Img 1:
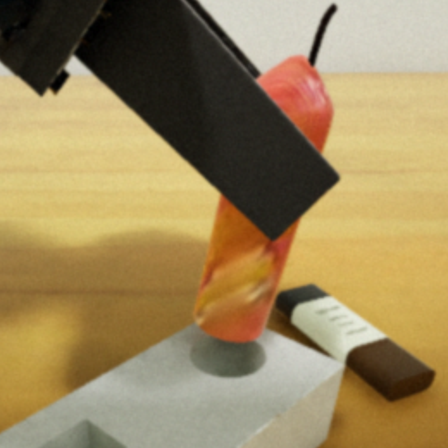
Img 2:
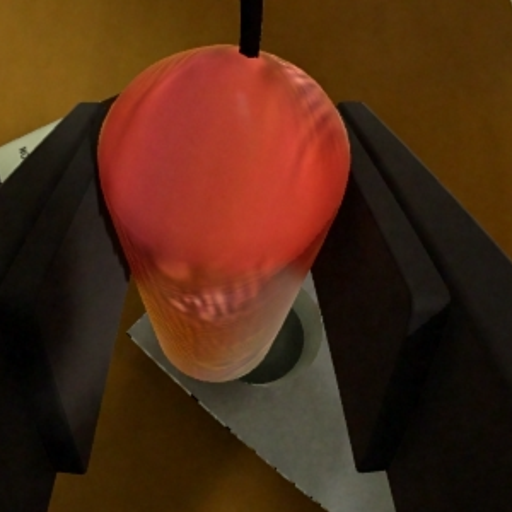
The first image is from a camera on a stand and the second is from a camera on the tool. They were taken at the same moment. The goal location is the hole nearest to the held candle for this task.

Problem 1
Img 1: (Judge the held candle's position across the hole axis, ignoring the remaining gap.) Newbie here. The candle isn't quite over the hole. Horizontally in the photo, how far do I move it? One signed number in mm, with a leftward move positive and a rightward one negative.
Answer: -0.6 mm

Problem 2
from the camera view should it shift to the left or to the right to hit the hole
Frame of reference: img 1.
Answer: to the right

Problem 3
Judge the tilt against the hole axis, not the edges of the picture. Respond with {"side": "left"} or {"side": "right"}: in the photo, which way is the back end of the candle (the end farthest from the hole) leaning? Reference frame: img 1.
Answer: {"side": "right"}

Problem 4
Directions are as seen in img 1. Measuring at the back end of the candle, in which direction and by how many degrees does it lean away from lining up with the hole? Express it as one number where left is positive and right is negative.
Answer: -10°

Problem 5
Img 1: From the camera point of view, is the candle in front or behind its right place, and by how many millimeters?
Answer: Behind, 11.9 mm
